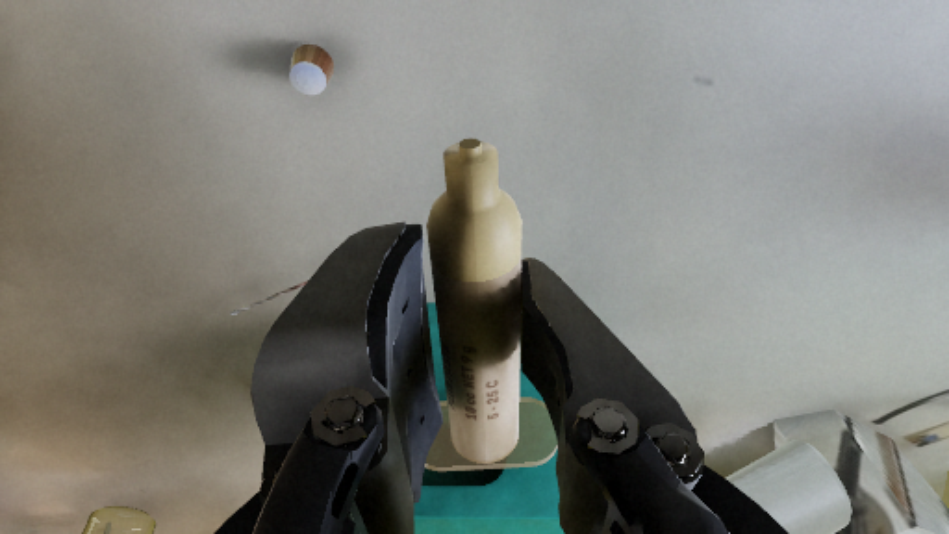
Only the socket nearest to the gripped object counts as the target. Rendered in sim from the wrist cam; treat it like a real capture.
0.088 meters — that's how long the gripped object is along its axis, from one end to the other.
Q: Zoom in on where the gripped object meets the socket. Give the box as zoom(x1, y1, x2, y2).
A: zoom(250, 14, 770, 534)
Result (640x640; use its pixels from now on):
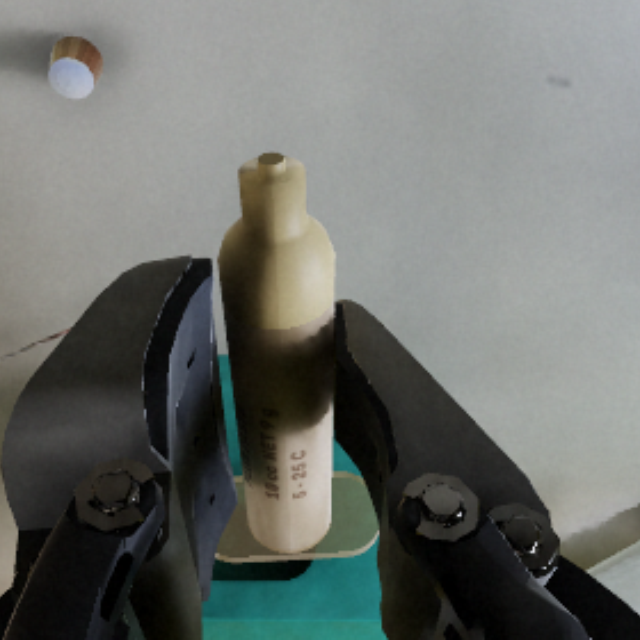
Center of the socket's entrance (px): (222, 530)
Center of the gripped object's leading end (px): (289, 517)
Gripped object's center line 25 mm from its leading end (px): (285, 445)
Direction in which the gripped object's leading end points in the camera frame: [0.04, 0.76, 0.65]
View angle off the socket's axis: 30 degrees
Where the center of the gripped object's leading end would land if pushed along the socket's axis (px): (287, 530)

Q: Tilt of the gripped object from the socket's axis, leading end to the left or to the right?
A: Right

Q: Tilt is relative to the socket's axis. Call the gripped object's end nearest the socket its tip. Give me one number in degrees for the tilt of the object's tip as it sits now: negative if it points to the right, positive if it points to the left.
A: -7°

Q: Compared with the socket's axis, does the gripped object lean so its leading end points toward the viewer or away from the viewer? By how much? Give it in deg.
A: 2 degrees toward

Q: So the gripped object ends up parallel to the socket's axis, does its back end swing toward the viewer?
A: Yes

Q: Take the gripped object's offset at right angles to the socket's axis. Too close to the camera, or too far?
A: Too far.

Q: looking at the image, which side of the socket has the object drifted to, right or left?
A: right
